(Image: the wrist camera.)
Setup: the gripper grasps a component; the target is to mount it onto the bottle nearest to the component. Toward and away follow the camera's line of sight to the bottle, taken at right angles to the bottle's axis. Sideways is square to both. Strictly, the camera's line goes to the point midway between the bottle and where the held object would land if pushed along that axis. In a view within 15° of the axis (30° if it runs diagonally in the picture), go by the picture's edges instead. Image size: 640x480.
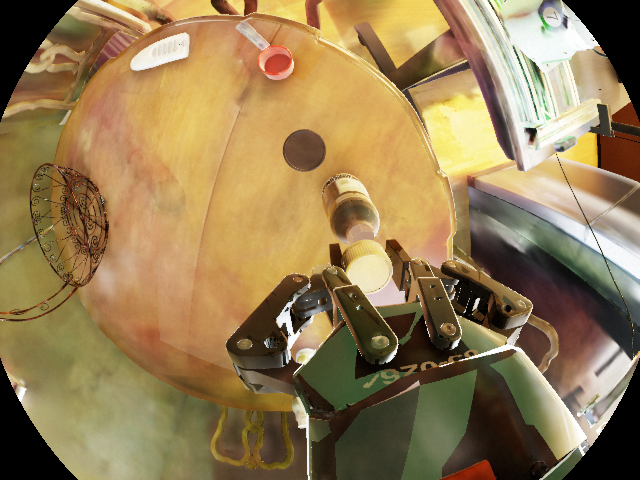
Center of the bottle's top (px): (365, 244)
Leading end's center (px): (363, 261)
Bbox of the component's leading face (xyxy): [340, 239, 385, 280]
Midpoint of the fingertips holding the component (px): (361, 253)
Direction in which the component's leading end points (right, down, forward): [-0.03, -0.39, 0.92]
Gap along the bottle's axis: 37.5 mm
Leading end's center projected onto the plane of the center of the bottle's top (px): (355, 239)
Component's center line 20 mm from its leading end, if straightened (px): (369, 276)
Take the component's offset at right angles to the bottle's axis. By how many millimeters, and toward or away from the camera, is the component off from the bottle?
7.8 mm toward the camera.
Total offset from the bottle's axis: 10.0 mm
